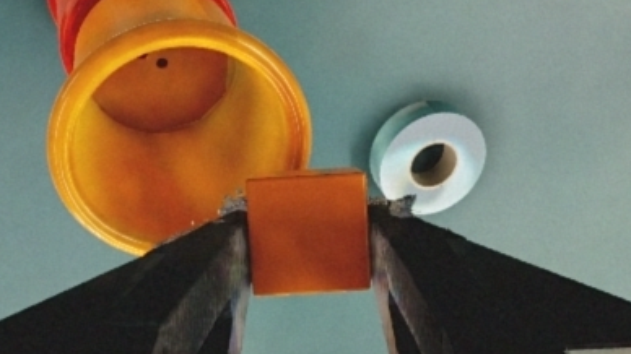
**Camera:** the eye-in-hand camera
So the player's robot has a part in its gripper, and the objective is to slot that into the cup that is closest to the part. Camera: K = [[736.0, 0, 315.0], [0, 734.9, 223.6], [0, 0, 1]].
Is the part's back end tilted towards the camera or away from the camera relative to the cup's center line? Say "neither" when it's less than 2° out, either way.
towards

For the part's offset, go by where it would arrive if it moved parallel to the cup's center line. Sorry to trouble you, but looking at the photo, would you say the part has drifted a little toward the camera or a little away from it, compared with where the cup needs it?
away

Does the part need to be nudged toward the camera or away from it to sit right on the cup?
Toward it

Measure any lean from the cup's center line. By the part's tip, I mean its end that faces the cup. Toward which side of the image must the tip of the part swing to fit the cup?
Left

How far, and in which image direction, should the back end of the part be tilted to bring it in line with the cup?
6° to the right
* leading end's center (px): [308, 220]
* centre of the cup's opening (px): [187, 153]
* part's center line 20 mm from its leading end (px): [308, 232]
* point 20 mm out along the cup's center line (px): [200, 197]
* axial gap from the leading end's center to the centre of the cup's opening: 8.0 mm
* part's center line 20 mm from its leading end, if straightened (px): [333, 269]
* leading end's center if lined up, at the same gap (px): [192, 170]
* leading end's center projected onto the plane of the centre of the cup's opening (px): [299, 203]
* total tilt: 30°
